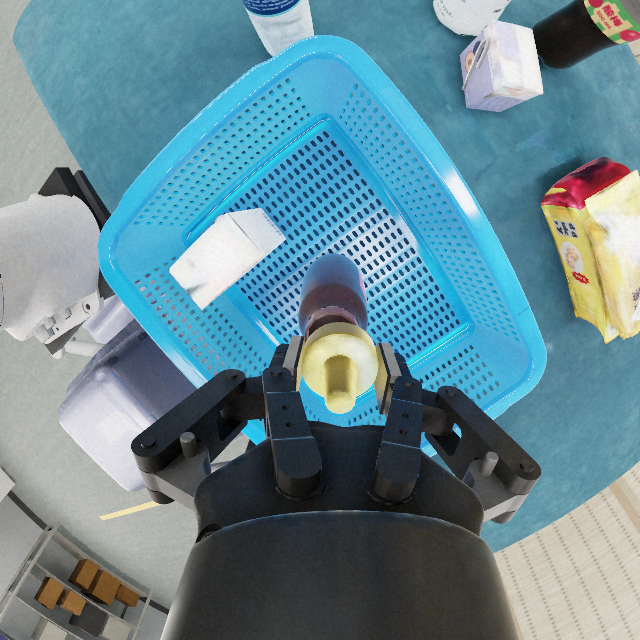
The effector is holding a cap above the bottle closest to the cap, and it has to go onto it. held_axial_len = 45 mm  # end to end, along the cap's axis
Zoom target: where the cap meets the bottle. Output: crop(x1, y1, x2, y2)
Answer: crop(290, 290, 420, 420)
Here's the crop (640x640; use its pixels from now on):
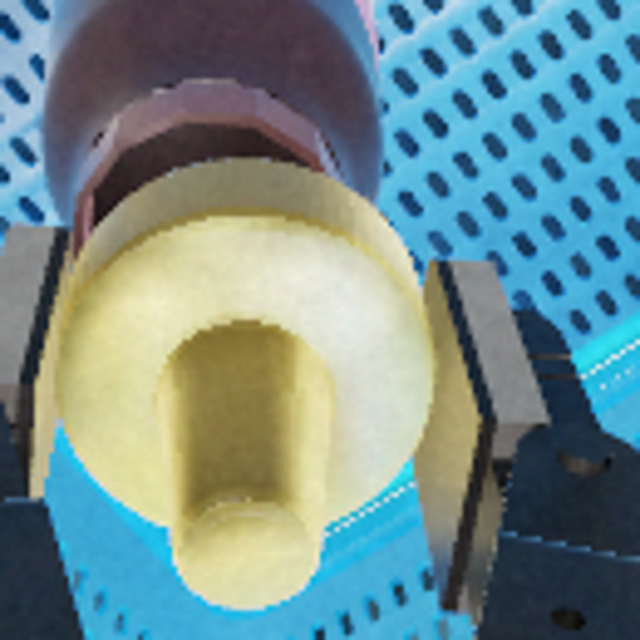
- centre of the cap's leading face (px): (243, 323)
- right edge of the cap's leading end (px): (421, 324)
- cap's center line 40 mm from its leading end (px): (246, 527)
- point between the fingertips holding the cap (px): (244, 343)
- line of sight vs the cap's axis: 28°
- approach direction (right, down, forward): [0.05, -0.36, 0.93]
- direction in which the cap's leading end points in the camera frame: [0.05, -0.36, 0.93]
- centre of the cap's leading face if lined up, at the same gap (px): (207, 312)
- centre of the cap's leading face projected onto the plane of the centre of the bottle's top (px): (242, 252)

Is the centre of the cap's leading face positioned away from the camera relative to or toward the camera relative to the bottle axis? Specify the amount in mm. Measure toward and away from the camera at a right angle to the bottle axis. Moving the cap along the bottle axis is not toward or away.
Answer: away, 1.4 mm

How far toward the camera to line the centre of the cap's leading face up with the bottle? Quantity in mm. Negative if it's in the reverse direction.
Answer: 1.4

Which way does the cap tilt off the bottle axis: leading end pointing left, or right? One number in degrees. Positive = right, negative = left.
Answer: 0
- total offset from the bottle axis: 4.3 mm
